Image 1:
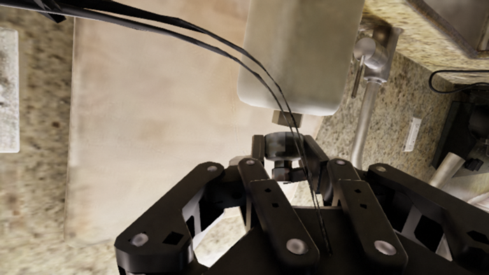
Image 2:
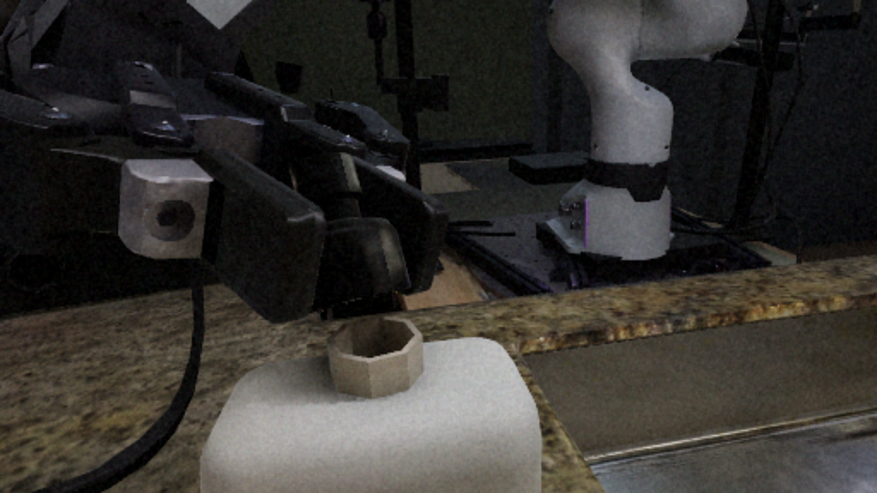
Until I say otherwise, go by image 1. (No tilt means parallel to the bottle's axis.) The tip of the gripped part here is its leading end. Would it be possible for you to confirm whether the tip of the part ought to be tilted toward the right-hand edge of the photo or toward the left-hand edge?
It ought to be tilted toward the right-hand edge.
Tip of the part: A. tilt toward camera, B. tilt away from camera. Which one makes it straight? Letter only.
A
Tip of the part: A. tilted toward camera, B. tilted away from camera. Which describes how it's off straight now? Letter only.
B
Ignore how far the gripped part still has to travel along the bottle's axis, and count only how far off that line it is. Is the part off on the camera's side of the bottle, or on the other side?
the camera's side
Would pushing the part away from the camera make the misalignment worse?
No
